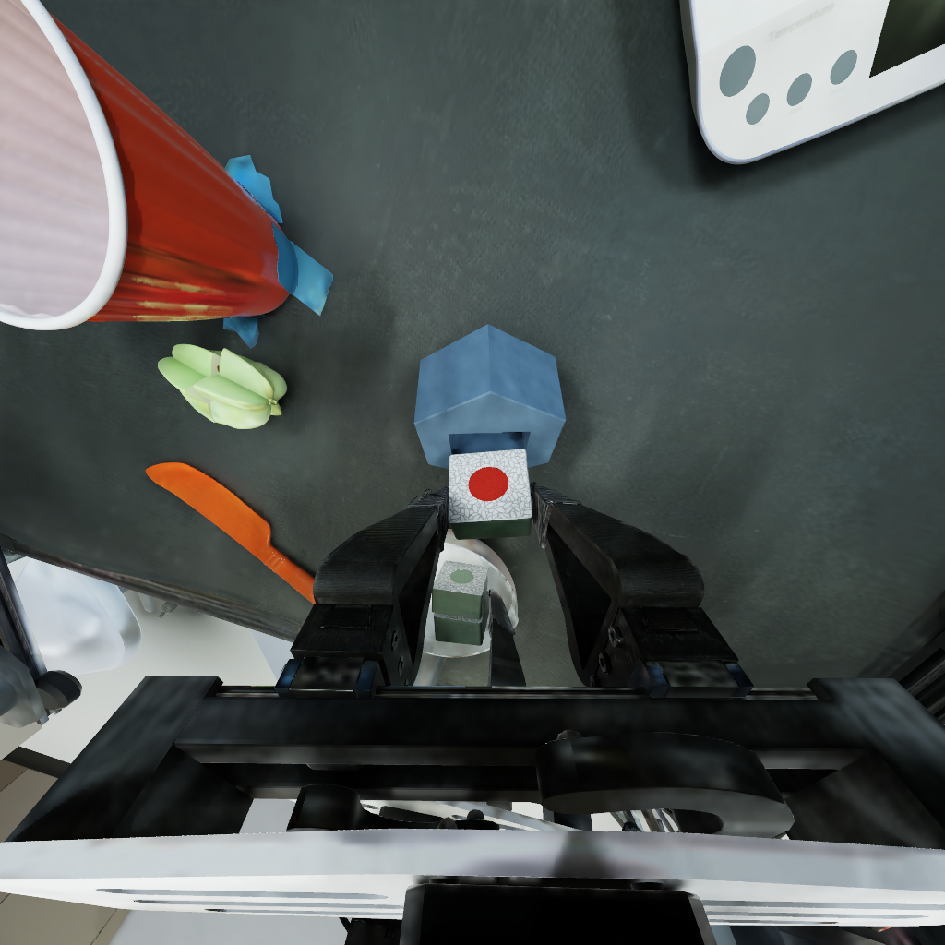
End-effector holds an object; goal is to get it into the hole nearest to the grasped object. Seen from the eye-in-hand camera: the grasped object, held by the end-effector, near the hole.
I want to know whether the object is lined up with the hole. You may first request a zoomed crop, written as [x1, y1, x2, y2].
[410, 430, 560, 580]
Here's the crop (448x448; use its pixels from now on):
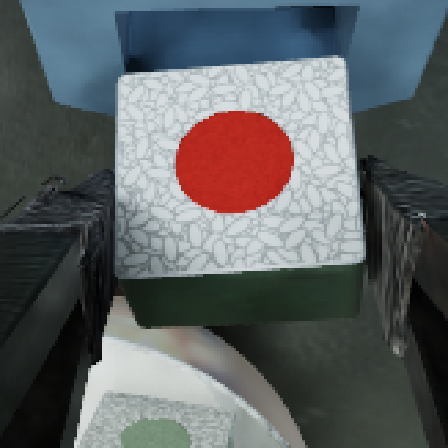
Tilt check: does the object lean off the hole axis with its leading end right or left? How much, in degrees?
0°
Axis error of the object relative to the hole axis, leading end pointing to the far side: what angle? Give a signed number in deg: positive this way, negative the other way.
7
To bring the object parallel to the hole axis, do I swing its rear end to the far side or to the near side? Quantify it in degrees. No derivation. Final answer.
Far side, 7°
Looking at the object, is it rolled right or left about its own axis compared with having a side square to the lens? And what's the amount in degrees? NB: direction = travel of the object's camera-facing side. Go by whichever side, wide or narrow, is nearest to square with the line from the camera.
Left, 3°
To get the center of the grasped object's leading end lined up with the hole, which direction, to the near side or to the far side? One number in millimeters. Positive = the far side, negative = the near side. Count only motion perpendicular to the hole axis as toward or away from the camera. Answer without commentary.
-5
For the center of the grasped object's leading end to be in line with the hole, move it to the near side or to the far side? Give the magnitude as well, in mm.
Near side, 5 mm
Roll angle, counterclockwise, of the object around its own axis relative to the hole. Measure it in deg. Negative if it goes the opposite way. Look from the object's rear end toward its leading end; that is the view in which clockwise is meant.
5
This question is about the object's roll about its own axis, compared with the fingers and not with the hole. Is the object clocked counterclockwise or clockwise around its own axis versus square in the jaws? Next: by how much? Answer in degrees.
Counterclockwise, 6°
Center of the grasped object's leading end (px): x=235, y=101
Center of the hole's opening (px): x=235, y=46
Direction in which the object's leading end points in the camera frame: [0.01, -0.83, 0.56]
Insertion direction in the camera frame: [0.00, -0.89, 0.45]
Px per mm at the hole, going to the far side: 3.0
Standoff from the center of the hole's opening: 8 mm
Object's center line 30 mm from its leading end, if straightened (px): x=239, y=267
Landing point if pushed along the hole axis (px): x=233, y=61
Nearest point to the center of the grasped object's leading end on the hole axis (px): x=236, y=86
